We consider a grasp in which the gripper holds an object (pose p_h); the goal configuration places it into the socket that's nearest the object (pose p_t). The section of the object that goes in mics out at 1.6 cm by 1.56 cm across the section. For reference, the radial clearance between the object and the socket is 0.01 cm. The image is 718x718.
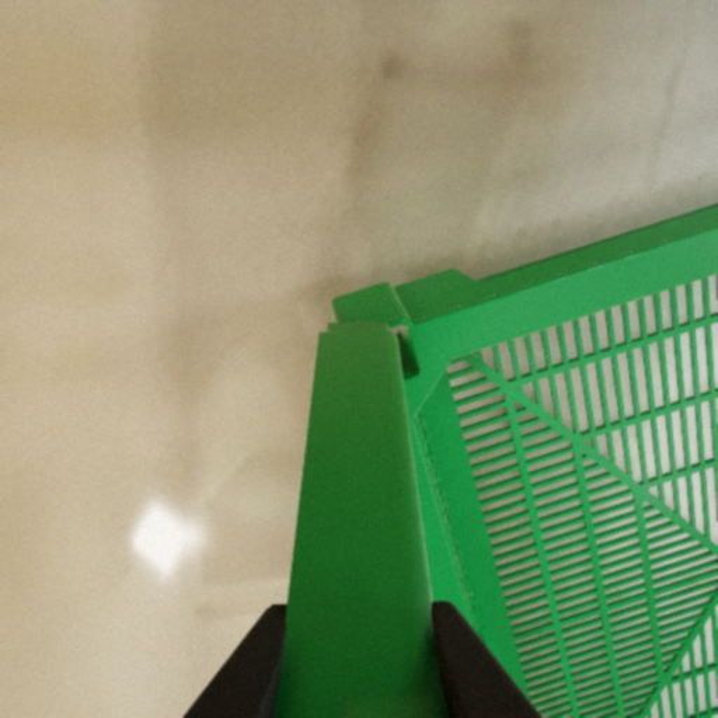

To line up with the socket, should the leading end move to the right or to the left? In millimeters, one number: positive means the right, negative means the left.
5.5
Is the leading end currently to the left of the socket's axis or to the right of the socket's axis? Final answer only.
left
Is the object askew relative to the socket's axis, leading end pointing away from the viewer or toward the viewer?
away
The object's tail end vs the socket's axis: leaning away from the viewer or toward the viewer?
toward
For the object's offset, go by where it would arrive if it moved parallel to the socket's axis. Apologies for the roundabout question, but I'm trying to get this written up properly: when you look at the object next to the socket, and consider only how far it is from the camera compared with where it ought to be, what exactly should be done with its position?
Move it farther from the camera
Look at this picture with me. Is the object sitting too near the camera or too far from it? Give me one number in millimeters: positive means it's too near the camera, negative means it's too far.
+6.4 mm
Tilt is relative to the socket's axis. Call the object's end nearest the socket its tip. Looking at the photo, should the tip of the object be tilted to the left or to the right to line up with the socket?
To the left.
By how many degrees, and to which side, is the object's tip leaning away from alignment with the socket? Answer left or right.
7 degrees, right
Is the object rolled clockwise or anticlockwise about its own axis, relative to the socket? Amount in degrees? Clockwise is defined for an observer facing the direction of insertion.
15° clockwise
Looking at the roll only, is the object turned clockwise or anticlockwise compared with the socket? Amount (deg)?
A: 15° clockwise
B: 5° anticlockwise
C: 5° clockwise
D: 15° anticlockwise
A
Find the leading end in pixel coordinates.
(359, 350)
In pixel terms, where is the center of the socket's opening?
(384, 358)
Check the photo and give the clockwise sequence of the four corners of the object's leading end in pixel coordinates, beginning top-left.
(328, 322), (389, 321), (389, 378), (329, 378)
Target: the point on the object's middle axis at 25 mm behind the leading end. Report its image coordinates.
(359, 391)
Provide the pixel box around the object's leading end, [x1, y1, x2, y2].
[328, 321, 389, 378]
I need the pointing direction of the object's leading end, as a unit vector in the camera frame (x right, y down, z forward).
[0.00, -0.38, 0.92]
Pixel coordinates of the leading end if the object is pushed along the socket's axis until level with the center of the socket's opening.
(357, 346)
